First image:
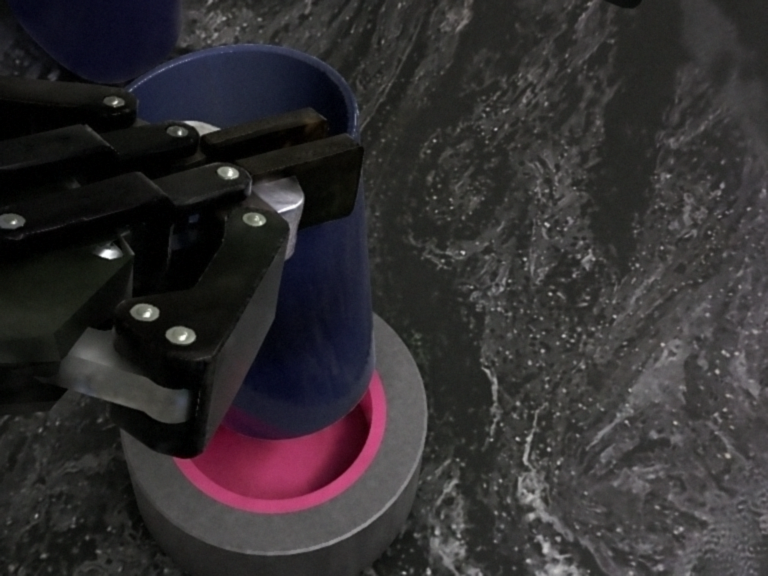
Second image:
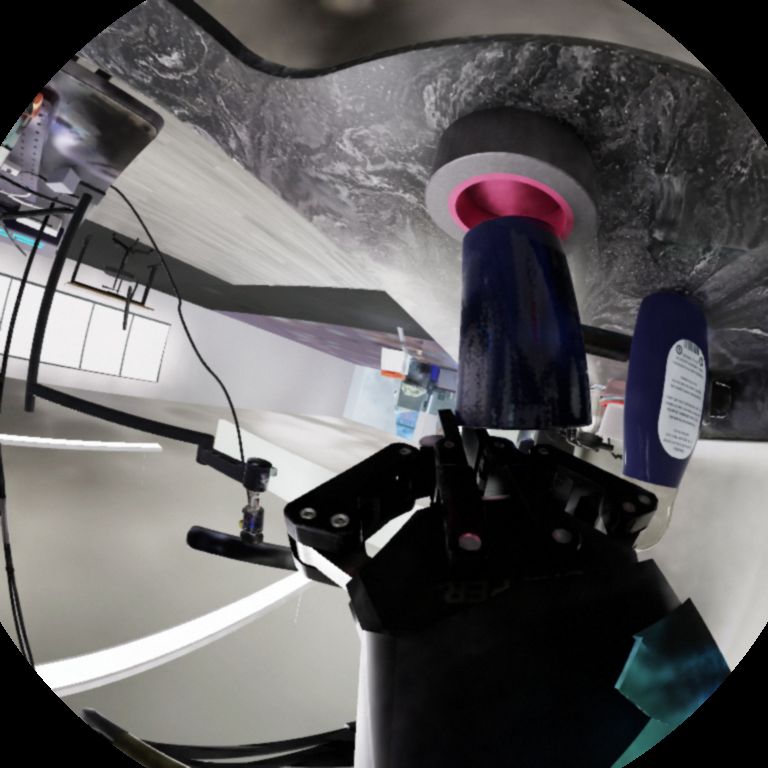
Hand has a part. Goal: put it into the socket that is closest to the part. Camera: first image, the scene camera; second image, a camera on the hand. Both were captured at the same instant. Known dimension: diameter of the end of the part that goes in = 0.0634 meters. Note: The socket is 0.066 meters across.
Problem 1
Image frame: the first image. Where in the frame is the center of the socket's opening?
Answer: (274, 409)

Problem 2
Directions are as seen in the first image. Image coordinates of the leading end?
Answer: (287, 370)

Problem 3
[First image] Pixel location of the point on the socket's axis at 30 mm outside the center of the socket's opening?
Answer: (273, 365)

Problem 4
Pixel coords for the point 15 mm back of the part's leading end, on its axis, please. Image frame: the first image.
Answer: (279, 341)

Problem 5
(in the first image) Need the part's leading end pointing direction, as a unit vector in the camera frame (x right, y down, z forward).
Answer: [0.12, 0.67, 0.73]

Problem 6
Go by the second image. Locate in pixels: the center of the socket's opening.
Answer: (510, 217)

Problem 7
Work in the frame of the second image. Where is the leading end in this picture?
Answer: (511, 240)

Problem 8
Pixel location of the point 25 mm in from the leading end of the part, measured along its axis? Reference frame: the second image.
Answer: (516, 278)

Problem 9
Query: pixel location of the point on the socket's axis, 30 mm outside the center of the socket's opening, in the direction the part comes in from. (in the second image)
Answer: (504, 259)

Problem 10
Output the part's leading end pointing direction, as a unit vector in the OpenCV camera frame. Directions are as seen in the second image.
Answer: [0.01, -1.00, 0.05]

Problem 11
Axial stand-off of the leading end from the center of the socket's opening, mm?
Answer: 9.9 mm

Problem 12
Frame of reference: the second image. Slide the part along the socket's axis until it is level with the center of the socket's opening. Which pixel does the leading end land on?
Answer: (512, 227)

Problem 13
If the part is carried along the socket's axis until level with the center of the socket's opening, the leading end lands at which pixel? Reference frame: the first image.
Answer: (287, 384)

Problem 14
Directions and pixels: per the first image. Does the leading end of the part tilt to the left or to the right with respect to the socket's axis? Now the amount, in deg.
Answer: 9.0 degrees right

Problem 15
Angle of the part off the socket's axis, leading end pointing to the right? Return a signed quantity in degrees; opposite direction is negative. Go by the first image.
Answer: +9.0

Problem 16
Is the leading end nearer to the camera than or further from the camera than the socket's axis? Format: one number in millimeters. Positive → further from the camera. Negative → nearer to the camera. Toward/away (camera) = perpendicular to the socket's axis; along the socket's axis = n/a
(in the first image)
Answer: +9.3

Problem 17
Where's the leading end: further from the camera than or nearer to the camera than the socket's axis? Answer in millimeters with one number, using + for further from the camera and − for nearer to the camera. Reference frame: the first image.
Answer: +9.3

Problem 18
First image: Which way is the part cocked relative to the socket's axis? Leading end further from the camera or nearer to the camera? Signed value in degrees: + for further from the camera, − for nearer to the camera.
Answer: -10.8

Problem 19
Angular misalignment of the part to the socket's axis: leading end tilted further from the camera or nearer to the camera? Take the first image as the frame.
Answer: Nearer

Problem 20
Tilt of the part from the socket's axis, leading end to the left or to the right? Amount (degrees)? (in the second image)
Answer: 13.7 degrees left
